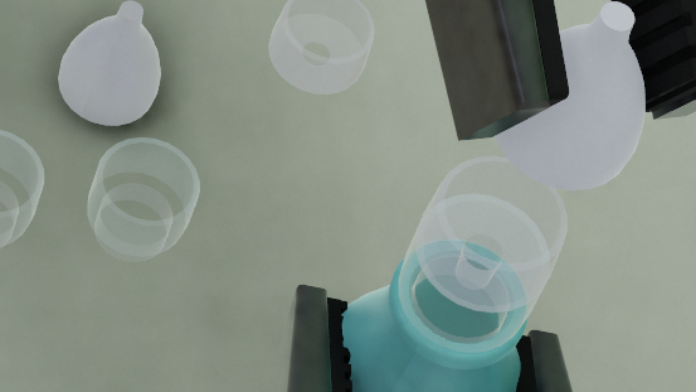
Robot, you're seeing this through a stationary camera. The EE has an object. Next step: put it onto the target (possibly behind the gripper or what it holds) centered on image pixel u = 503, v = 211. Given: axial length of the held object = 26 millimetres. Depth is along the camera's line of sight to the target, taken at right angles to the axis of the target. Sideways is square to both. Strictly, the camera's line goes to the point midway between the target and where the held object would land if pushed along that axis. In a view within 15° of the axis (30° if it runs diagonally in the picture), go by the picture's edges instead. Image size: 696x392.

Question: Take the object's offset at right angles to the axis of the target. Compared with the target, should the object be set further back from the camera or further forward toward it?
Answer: Further back

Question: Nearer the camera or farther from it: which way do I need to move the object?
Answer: Farther from it.
